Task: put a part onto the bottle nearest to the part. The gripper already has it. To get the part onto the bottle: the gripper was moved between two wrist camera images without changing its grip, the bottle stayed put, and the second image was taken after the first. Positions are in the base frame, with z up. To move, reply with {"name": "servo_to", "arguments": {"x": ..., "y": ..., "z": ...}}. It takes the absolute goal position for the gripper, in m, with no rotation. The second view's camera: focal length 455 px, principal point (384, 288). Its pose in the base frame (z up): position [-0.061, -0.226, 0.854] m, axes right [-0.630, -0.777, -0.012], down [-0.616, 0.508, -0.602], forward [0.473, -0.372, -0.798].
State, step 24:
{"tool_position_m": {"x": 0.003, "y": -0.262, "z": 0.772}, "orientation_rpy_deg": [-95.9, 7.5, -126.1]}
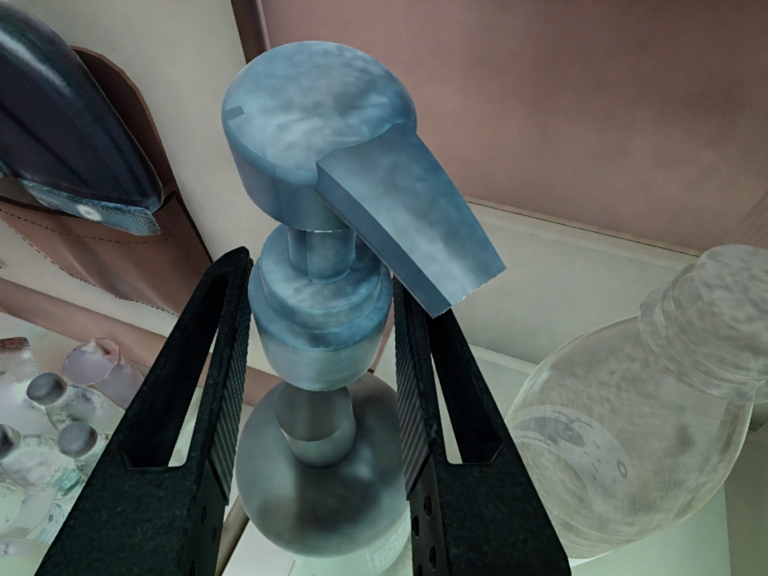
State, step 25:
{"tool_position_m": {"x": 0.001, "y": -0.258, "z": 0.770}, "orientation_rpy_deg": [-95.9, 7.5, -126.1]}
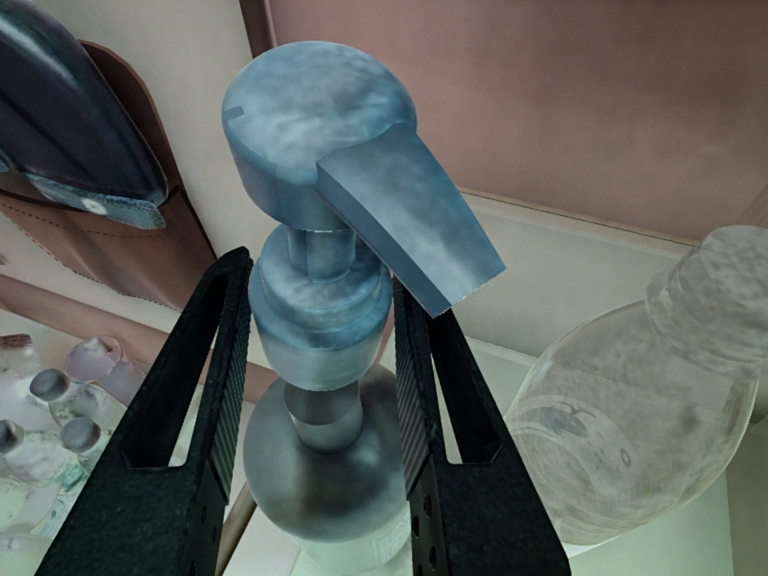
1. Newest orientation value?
[-95.9, 7.5, -126.1]
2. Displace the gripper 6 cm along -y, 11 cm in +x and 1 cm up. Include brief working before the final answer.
Now at {"x": 0.001, "y": -0.258, "z": 0.770}
Move by {"x": 0.110, "y": -0.060, "z": 0.010}
x: 0.001 + 0.110 = 0.111
y: -0.258 - 0.060 = -0.318
z: 0.770 + 0.010 = 0.780
=> {"name": "servo_to", "arguments": {"x": 0.111, "y": -0.318, "z": 0.780}}
